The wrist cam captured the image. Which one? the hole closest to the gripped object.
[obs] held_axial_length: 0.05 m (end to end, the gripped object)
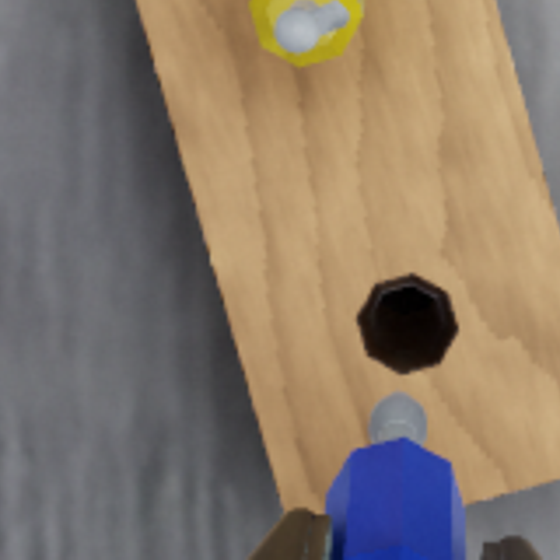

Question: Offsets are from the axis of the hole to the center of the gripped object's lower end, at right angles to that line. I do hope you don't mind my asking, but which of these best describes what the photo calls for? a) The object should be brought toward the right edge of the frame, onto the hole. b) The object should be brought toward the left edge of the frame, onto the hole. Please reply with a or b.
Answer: a
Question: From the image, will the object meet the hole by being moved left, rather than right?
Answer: No
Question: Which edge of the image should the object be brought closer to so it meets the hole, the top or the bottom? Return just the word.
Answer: bottom
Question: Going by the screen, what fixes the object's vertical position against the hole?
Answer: Bring it lower
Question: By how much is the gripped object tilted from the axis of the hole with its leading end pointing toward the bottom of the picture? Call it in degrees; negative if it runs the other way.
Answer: -8
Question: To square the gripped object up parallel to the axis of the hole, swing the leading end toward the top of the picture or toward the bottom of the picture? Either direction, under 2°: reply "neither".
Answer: down
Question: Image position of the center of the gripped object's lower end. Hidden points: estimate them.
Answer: (399, 400)
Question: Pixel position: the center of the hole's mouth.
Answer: (407, 324)
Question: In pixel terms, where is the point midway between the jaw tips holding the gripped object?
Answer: (393, 509)
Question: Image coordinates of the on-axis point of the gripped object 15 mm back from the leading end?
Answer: (396, 486)
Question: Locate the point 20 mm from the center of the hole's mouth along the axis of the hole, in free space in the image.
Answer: (408, 381)
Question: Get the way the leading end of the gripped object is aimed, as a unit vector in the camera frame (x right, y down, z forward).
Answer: [0.03, -0.20, 0.98]
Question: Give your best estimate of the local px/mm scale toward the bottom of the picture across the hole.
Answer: 10.6
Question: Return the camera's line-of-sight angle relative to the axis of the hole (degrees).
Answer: 14
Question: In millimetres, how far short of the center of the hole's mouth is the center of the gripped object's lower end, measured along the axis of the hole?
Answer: Can't tell exactly from nearly end-on: probably 23 to 44 mm. A side view would help.
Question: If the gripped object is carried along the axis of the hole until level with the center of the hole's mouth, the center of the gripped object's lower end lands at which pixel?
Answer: (398, 302)
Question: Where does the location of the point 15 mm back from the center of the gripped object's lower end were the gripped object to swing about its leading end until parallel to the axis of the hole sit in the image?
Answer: (399, 457)
